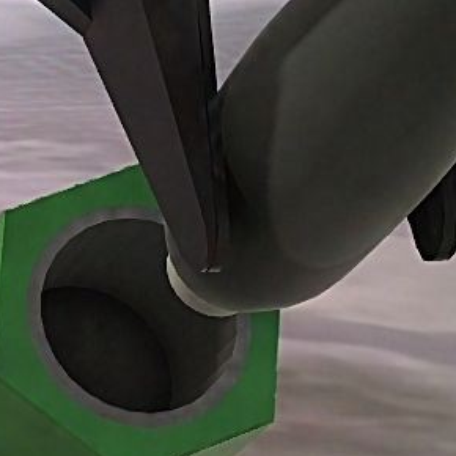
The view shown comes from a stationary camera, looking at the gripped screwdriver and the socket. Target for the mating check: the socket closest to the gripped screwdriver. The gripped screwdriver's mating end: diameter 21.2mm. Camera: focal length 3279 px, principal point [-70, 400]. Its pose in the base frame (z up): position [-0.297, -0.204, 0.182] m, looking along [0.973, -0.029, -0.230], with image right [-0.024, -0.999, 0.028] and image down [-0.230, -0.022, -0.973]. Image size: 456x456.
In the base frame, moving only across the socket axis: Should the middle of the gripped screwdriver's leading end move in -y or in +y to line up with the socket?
+y

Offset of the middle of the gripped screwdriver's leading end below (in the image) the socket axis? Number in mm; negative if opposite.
0

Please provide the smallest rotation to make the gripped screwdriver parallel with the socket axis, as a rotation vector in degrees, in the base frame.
[1, -3, 0]

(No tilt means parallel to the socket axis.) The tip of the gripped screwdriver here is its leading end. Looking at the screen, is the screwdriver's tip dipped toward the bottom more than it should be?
Yes

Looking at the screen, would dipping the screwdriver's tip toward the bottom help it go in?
No

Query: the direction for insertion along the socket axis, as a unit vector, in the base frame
[0.84, 0.21, -0.51]

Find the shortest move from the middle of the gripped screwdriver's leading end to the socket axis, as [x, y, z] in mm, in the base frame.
[-0.6, 3.3, 0.4]
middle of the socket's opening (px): [139, 314]
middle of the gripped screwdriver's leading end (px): [212, 273]
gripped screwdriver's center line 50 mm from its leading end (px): [383, 66]
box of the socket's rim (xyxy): [40, 218, 236, 412]
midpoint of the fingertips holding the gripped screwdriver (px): [329, 264]
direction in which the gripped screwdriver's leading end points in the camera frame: [-0.24, 0.34, 0.91]
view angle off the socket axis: 26 deg
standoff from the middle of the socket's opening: 15 mm
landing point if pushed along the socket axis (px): [168, 317]
